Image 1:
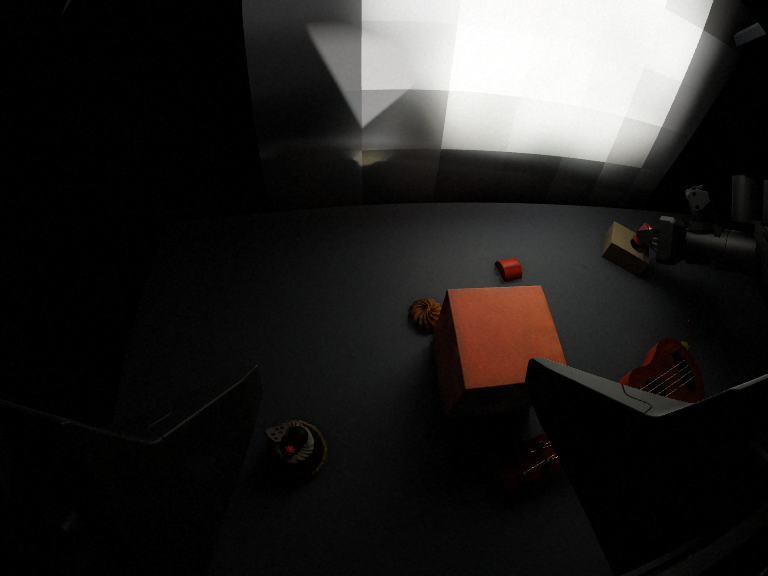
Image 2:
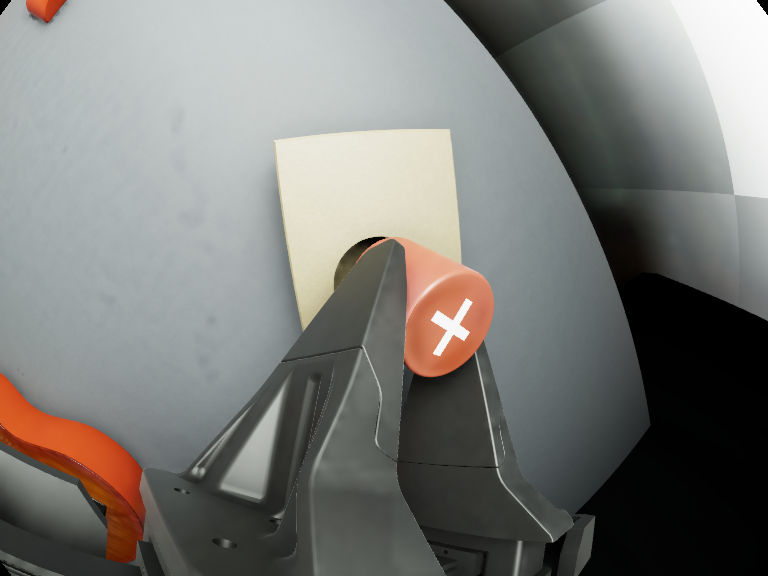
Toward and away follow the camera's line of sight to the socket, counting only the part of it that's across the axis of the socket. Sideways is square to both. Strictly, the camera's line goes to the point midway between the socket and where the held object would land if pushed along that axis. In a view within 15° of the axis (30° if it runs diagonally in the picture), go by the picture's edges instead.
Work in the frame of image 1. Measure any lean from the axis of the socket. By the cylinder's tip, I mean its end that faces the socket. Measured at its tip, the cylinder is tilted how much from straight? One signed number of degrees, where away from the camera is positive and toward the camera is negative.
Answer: -14°
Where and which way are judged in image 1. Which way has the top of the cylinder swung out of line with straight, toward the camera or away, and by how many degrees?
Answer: Away from the camera, 14°
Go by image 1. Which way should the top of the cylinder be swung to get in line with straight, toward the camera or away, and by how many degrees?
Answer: Toward the camera, 14°
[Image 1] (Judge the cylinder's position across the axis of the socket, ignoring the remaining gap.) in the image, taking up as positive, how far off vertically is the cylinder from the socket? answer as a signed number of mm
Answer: +2.1 mm
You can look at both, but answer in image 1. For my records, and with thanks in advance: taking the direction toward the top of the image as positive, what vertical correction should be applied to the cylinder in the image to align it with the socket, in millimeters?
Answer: -2.1 mm
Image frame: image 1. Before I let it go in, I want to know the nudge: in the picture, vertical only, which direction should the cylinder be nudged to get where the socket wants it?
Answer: Down
